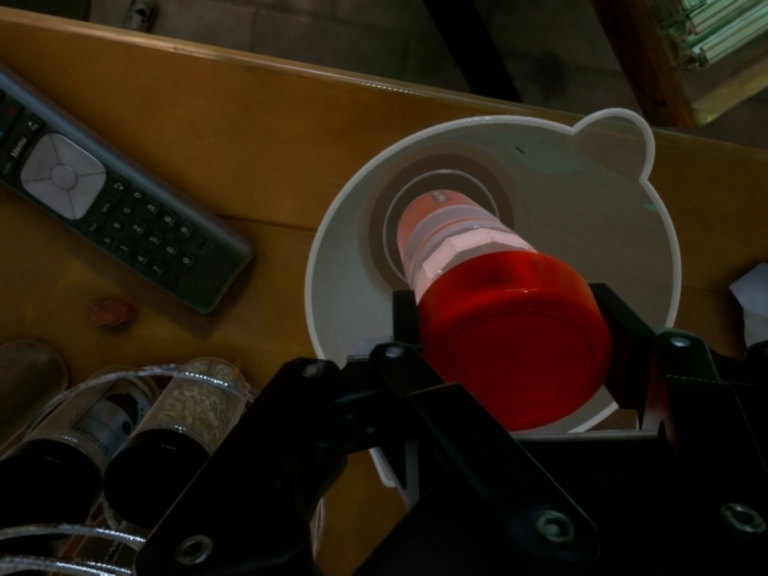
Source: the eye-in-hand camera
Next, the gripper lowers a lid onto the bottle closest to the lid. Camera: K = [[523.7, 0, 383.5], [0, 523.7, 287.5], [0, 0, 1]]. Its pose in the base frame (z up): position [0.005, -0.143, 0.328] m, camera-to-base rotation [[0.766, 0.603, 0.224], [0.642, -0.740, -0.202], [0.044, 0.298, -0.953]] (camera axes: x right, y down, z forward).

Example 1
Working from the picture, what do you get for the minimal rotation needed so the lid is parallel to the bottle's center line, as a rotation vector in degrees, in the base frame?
[-17, -9, 0]

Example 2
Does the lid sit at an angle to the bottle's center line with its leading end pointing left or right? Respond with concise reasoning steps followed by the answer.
Leading end at [502, 325]
10 mm back along its center line: [507, 347]
If it were straight, that would be at [511, 338]
The difference has a component of 2.4 px left
At about 3.43 px/mm, that's 2.4 / 3.43 = 0.7 mm
Its back end leans asin(0.7 / 10) = 4° that way, so its leading end points right
=> Right

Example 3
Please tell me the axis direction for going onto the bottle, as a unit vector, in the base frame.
[0.00, 0.00, -1.00]

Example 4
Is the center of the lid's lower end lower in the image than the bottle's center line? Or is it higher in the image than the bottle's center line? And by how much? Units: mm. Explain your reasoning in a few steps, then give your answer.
Leading end at [502, 325], bottle at [491, 308]
Gap along the axis ≈ 15.8 mm
Pushed straight on, it lands at [490, 308]
Its miss has a component of 0.2 px toward the top of the picture
Scale that way ≈ 2.83 px/mm
Offset = 0.2 / 2.83 = 0.1 mm
=> 0.1 mm higher

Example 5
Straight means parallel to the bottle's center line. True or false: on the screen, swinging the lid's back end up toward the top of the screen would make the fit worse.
False

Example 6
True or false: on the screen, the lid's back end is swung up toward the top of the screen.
False

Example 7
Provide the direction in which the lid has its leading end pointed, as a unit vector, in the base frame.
[-0.15, 0.29, -0.95]

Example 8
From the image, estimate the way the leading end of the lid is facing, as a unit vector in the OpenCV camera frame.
[0.03, -0.58, 0.81]

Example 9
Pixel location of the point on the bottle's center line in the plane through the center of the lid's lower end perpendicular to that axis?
[503, 325]
